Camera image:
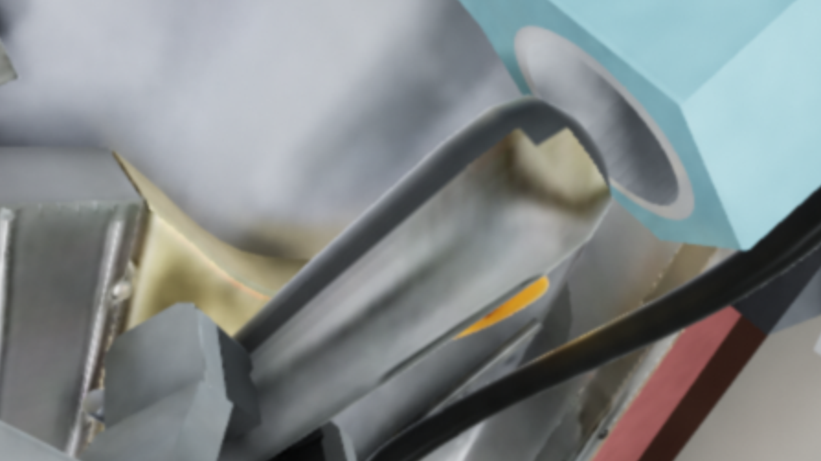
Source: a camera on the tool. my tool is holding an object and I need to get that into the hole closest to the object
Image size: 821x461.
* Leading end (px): (587, 135)
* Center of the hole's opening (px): (599, 127)
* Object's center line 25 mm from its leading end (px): (468, 229)
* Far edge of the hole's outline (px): (578, 146)
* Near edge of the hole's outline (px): (627, 101)
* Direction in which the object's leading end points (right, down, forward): [0.78, -0.61, -0.13]
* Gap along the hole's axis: 1.2 mm
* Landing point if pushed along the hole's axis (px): (592, 130)
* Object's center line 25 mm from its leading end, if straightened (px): (476, 237)
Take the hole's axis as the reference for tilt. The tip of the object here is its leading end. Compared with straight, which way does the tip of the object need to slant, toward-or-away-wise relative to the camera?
Away from the camera
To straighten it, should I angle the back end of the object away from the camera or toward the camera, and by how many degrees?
Toward the camera, 5 degrees
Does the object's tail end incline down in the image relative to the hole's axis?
No
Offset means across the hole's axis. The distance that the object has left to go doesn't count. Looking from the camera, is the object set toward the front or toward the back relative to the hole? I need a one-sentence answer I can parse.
It is set toward the back.
